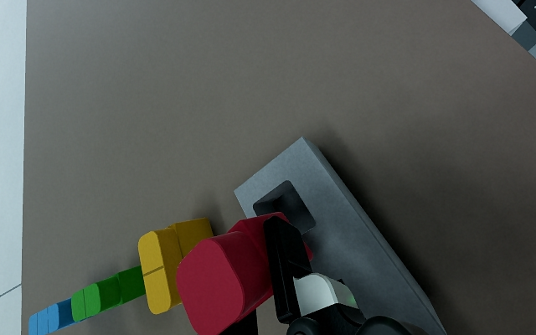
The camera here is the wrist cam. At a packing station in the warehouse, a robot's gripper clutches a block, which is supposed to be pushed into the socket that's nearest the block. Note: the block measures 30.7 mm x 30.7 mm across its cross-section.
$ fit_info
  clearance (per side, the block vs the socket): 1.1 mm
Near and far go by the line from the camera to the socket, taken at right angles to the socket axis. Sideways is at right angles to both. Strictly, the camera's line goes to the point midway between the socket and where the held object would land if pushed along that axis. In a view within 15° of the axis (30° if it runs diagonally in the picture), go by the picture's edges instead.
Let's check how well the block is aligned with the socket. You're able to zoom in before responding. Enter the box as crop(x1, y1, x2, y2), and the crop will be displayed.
crop(110, 95, 350, 335)
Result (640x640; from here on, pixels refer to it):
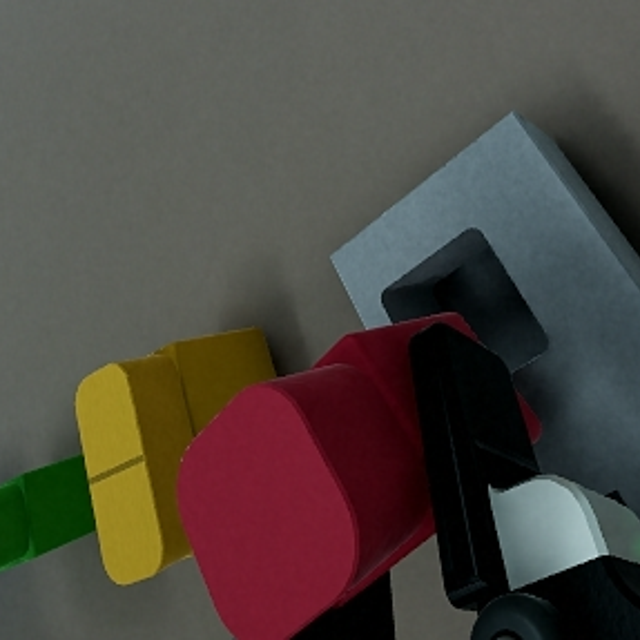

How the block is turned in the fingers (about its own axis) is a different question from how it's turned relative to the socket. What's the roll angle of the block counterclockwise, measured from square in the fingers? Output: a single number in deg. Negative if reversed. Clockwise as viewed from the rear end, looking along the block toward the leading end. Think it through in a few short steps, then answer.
Across its leading end, its midline runs from [408, 349] to [493, 474]
Square in the fingers, that would run from [415, 343] to [484, 480]
So it's rolled about 9° counterclockwise
=> 9

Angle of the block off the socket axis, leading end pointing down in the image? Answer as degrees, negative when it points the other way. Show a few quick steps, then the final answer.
Leading end at [448, 408]
50 mm back along its center line: [285, 498]
If it were straight, that would be at [289, 506]
The difference has a component of 8.9 px up in the image
At about 8.28 px/mm, that's 8.9 / 8.28 = 1.1 mm
Its rear end leans asin(1.1 / 50) = 1° that way, so its leading end points down in the image
=> 1

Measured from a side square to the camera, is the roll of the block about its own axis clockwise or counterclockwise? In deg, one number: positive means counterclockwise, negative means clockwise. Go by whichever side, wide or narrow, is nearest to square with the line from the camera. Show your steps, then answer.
Across its leading end, its midline runs from [408, 349] to [493, 474]
Square to the camera, that would run from [416, 342] to [483, 480]
So it's rolled about 10° counterclockwise
=> 10

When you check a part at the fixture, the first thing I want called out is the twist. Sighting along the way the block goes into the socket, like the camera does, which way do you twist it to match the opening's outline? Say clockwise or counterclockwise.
clockwise

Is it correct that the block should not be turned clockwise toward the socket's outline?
No

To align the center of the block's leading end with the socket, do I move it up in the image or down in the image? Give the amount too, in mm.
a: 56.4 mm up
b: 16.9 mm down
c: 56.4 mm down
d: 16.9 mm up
d

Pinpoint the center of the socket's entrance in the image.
[458, 318]

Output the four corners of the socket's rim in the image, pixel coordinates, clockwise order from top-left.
[376, 294], [475, 222], [554, 347], [440, 415]

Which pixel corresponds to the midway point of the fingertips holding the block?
[391, 388]

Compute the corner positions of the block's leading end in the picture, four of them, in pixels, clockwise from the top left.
[364, 389], [454, 305], [548, 431], [442, 514]

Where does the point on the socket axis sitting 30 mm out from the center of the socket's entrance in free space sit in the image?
[393, 336]

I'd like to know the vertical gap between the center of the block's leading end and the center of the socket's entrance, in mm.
10.7 mm

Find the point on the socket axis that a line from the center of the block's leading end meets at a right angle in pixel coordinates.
[438, 324]

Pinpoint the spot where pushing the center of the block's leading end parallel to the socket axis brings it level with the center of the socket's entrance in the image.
[467, 396]
